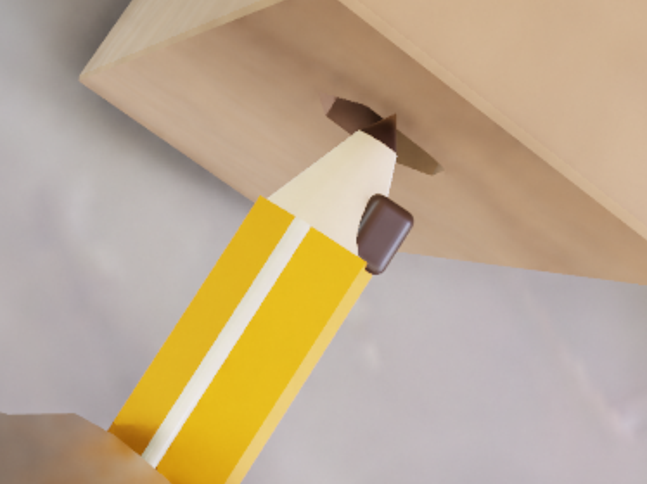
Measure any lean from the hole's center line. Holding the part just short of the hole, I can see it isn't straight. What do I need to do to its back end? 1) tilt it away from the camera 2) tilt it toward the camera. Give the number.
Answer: 2
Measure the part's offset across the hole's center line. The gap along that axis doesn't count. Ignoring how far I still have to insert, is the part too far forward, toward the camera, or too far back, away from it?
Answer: It's too far forward.
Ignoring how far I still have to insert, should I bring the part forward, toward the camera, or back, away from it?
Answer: I should bring it back.
